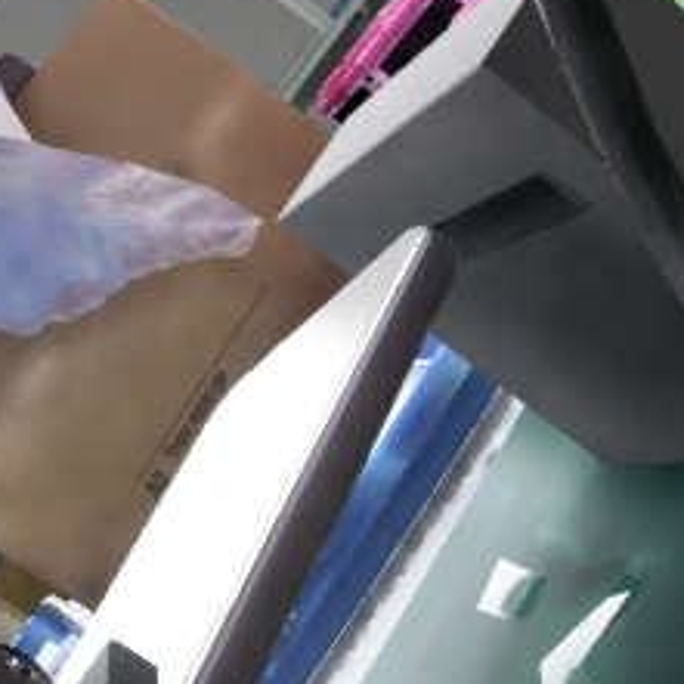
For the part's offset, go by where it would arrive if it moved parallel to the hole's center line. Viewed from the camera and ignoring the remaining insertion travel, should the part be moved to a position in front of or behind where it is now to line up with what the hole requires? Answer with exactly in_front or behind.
behind
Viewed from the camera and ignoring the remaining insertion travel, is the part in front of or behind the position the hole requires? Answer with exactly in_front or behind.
in_front
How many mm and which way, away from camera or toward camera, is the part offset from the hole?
2.8 mm toward the camera.
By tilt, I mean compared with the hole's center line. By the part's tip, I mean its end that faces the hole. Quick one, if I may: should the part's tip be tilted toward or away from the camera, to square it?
Toward
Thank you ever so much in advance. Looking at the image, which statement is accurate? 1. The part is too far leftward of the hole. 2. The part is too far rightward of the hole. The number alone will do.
1
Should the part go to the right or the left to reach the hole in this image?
The right
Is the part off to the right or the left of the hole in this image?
The left
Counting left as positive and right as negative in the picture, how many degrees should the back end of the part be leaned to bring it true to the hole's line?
4°
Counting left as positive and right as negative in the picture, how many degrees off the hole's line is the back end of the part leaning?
-4°
